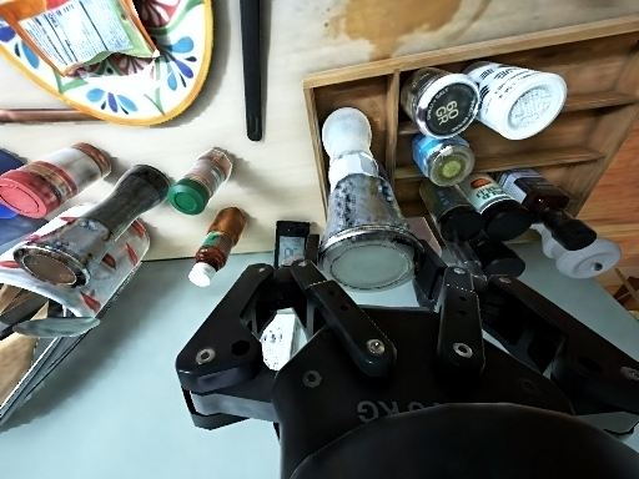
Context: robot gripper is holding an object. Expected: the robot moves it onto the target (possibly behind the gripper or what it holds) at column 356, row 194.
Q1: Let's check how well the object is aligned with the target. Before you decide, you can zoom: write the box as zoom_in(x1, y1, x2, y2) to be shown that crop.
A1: zoom_in(260, 80, 460, 280)
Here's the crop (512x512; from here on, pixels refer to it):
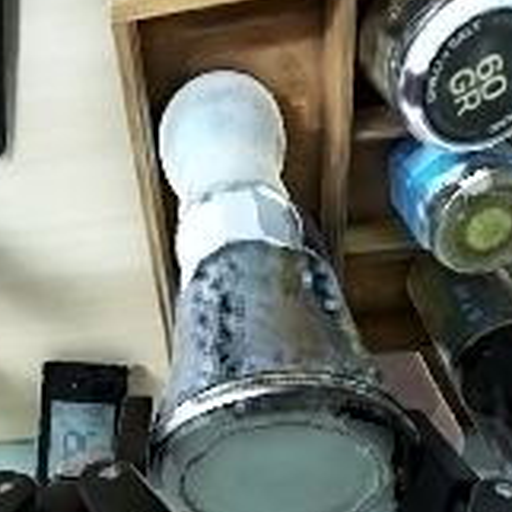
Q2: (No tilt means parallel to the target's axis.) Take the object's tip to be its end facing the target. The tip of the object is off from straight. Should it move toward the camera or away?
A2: away
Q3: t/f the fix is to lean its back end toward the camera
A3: true
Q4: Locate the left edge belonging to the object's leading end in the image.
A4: (181, 324)
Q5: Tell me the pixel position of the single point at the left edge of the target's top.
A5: (183, 307)
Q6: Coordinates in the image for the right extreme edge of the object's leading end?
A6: (341, 298)
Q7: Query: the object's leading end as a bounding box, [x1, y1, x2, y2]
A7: [180, 244, 340, 367]
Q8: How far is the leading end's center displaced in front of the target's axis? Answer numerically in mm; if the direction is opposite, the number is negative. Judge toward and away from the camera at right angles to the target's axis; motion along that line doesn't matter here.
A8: 3.7
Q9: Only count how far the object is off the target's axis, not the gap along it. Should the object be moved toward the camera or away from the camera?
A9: away from the camera
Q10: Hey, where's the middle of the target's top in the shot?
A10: (246, 294)
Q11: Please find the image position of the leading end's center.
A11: (259, 311)
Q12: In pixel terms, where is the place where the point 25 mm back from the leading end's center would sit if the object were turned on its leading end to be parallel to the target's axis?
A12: (268, 361)
